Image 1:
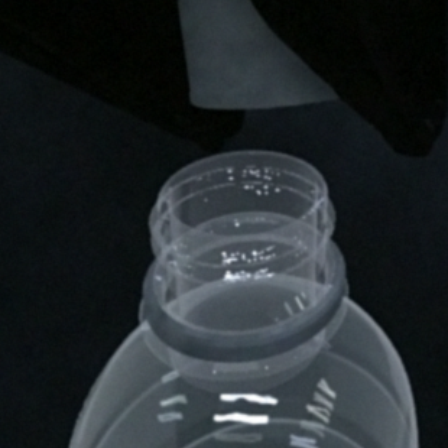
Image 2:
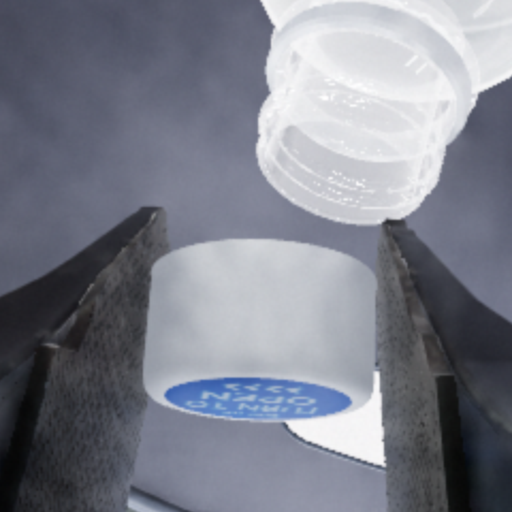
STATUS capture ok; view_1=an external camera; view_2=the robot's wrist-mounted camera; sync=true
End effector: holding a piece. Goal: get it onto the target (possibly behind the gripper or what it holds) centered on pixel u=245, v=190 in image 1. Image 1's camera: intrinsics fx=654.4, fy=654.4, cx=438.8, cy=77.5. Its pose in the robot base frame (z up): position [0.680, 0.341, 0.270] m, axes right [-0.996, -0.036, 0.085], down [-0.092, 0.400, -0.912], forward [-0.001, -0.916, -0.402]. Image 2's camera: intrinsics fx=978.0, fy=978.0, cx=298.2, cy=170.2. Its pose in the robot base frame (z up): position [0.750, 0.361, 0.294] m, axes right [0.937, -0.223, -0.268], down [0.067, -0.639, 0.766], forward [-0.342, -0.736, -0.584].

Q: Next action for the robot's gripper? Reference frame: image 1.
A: Swing the piece's back end 6° right and 17° towards the camera, pivoting on its leading end. Move the piece 8 mm left and 2 mm towards the camera. Then guide it straight on.

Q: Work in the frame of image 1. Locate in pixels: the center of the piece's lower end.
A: (301, 86)

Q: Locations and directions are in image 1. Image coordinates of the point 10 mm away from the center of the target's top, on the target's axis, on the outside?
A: (243, 132)

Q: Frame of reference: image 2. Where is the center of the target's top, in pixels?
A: (339, 174)

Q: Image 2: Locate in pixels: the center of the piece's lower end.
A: (263, 280)

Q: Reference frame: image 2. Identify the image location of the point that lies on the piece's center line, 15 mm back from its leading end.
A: (258, 389)

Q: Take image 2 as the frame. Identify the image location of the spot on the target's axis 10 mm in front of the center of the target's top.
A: (321, 230)

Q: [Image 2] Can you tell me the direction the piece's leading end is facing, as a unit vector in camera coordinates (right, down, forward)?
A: [0.03, -0.90, 0.44]

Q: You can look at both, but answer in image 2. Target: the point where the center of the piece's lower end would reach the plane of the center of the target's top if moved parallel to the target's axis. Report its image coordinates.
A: (295, 188)

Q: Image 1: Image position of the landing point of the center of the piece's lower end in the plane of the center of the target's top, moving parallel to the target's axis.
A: (301, 179)

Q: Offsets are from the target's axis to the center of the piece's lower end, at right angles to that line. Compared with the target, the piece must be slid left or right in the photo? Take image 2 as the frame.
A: Right
